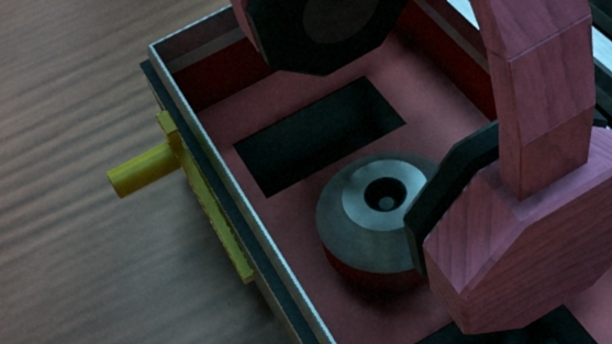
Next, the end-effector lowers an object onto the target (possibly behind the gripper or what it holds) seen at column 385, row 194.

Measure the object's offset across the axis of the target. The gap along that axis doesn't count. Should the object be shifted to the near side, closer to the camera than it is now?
Yes
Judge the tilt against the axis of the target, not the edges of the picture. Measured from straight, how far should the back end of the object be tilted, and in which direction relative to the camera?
3°, away from the camera
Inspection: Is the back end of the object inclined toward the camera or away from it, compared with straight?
The back end is inclined 3° toward the camera.
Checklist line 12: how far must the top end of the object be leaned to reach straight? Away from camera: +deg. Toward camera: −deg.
3°
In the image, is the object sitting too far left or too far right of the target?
Right
